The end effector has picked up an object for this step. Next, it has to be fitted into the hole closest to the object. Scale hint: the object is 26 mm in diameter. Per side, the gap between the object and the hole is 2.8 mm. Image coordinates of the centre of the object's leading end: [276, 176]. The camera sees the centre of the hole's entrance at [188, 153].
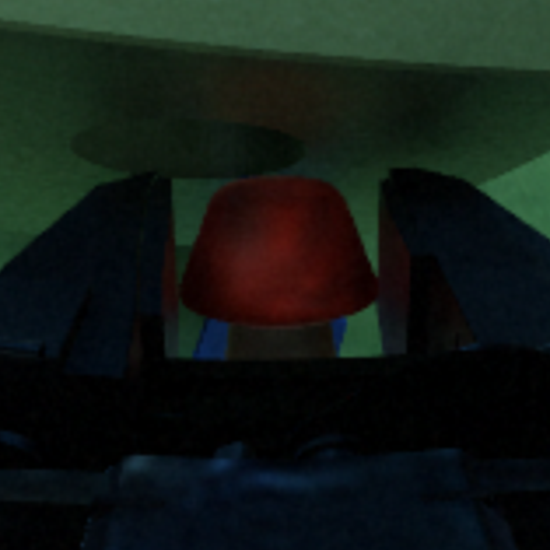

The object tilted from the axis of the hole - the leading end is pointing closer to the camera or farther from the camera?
closer
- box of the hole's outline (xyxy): [69, 118, 308, 179]
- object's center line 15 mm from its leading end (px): [279, 287]
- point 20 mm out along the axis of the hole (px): [187, 302]
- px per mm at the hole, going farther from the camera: 1.9
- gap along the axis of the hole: 3.3 mm
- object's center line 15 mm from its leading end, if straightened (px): [279, 288]
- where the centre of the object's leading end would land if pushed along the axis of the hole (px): [275, 151]
